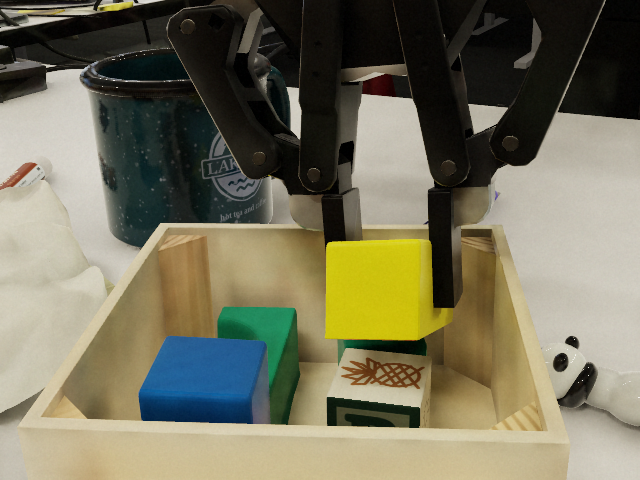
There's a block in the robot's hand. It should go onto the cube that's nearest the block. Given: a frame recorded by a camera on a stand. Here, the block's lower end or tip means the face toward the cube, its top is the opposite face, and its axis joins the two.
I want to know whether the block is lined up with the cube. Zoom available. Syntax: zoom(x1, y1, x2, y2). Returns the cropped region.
zoom(260, 210, 530, 480)
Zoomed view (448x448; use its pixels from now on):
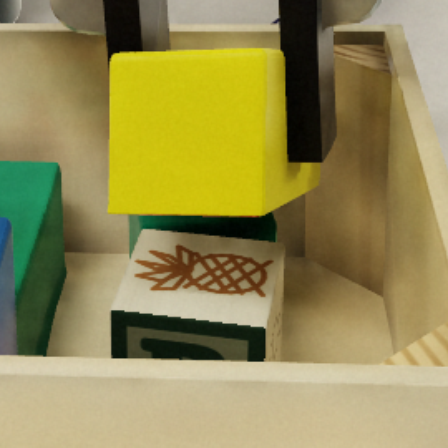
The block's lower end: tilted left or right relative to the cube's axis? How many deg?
Right, 1 deg
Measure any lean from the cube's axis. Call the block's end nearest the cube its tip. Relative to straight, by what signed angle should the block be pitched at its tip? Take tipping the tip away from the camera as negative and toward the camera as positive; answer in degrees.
-24°
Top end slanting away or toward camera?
away
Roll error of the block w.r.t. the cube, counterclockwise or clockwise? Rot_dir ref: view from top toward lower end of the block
Clockwise
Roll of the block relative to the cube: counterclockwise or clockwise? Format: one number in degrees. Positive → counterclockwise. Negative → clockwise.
-3
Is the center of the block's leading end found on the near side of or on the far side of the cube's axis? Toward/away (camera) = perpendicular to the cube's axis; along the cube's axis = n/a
Far side
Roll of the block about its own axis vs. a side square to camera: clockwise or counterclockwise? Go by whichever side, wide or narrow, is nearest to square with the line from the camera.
Clockwise
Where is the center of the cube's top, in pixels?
[200, 273]
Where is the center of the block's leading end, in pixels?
[222, 199]
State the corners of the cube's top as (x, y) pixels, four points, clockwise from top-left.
[141, 225], [288, 240], [267, 327], [105, 308]
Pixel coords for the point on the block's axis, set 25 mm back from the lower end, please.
[219, 71]
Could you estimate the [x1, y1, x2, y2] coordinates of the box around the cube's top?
[105, 225, 288, 327]
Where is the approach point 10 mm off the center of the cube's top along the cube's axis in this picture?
[199, 229]
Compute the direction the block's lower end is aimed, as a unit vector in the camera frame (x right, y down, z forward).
[0.02, 1.00, -0.01]
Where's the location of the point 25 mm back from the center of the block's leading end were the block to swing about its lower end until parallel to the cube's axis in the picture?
[222, 83]
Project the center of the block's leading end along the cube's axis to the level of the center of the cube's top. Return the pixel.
[222, 261]
